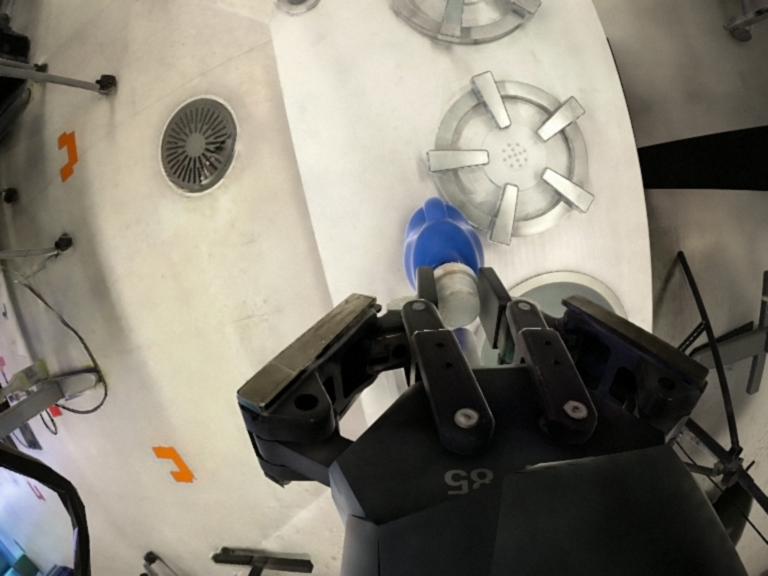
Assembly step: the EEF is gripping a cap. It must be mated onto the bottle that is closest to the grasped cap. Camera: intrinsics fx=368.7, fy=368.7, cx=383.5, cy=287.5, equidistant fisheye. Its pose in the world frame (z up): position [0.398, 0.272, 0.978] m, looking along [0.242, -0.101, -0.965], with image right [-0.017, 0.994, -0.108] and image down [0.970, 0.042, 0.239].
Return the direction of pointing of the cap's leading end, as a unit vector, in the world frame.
[-0.22, -0.07, -0.97]
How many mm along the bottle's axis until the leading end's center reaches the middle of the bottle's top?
Unclear when looking along the axis: probably 12 to 33 mm. A side view would help.
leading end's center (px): [452, 285]
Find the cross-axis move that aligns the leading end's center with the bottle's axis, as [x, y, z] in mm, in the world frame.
[-0.2, -0.6, 0.0]
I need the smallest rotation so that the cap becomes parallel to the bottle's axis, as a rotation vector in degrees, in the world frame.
[4, -13, 0]
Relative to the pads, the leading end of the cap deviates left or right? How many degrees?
1° right
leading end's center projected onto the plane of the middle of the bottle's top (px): [449, 277]
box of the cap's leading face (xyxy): [426, 261, 477, 307]
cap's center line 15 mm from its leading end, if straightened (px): [454, 293]
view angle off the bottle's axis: 13°
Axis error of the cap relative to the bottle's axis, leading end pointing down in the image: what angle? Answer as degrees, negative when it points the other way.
-13
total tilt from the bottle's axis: 13°
